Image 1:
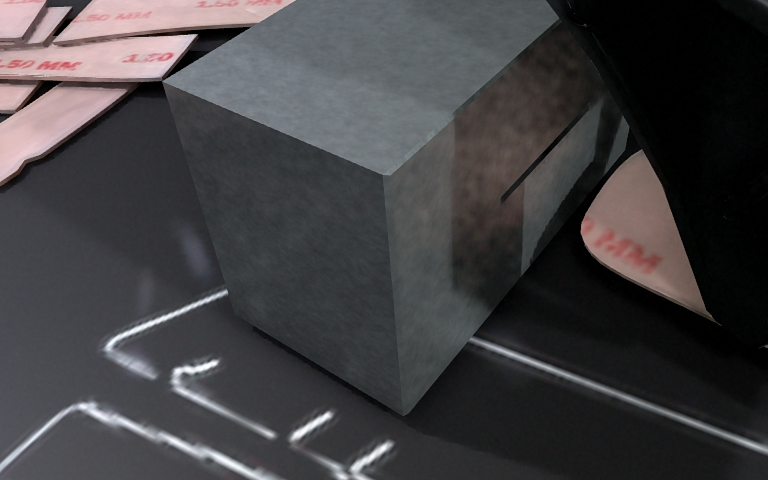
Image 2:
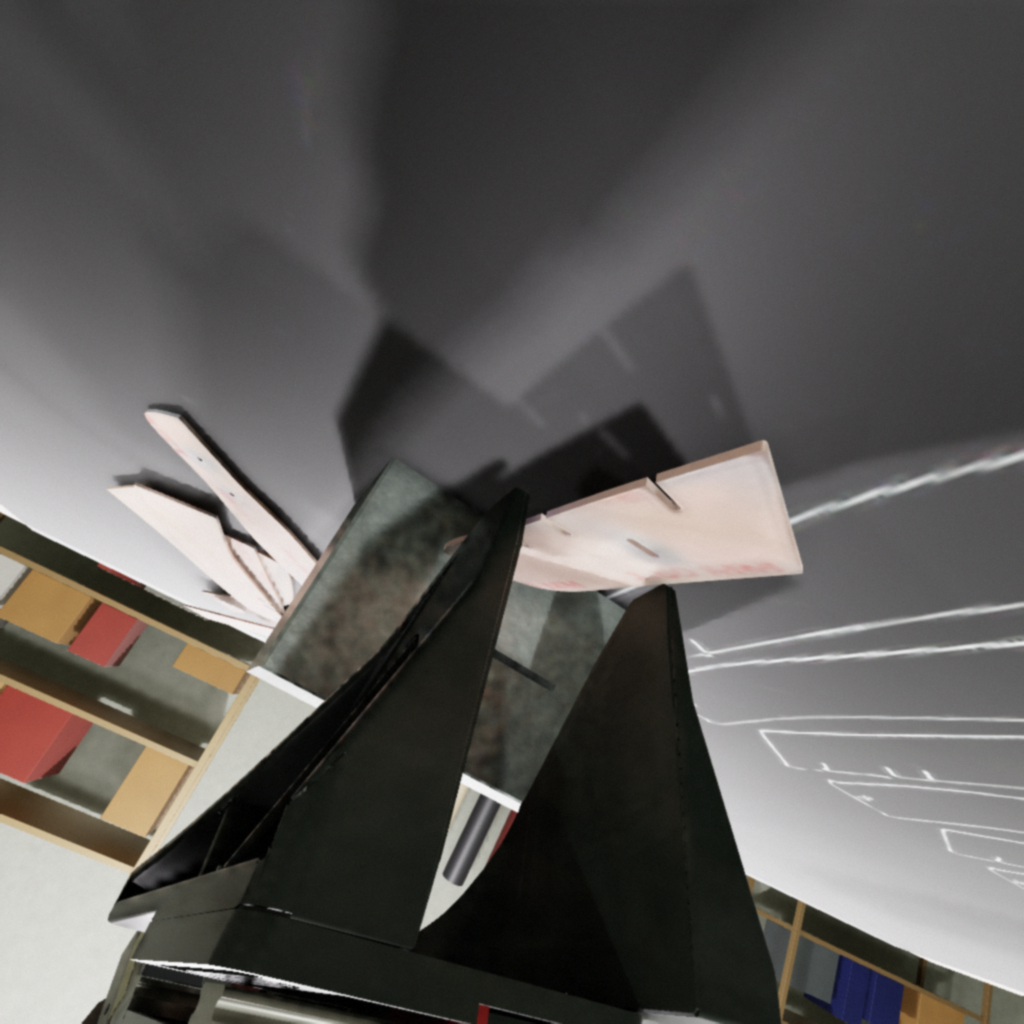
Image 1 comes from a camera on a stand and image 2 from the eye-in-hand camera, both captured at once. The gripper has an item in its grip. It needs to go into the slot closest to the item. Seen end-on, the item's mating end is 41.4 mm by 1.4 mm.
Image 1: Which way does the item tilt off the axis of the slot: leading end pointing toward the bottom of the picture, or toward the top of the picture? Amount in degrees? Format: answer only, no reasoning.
1.0 deg down

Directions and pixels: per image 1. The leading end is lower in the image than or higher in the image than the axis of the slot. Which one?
Lower

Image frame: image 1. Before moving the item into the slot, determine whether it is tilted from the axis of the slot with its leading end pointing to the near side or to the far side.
Far side

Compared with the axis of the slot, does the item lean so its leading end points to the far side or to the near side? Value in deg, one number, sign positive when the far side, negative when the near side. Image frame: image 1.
3.7

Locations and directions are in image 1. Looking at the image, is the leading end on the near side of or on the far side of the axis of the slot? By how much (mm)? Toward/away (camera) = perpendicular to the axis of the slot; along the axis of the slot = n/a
23 mm to the far side

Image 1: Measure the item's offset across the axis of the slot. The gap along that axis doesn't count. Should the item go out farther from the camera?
No

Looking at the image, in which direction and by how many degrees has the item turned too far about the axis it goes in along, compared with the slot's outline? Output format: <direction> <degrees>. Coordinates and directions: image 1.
counterclockwise 13.7

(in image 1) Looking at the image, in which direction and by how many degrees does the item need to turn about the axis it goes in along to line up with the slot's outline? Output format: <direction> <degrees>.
clockwise 13.7
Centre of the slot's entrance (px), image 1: (547, 150)
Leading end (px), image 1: (600, 191)
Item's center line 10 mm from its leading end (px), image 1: (638, 205)
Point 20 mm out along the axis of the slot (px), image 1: (630, 180)
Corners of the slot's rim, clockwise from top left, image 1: (590, 101), (588, 110), (500, 206), (500, 197)
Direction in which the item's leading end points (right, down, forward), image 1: [-0.77, -0.36, 0.53]
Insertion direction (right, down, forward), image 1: [-0.80, -0.38, 0.47]
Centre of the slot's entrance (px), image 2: (497, 655)
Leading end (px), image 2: (496, 572)
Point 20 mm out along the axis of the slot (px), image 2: (528, 651)
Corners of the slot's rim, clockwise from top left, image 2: (438, 615), (555, 685), (552, 692), (435, 622)
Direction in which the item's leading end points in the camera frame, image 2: [-0.44, 0.19, 0.88]
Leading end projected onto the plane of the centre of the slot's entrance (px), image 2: (484, 577)
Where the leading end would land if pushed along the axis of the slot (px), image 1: (568, 179)
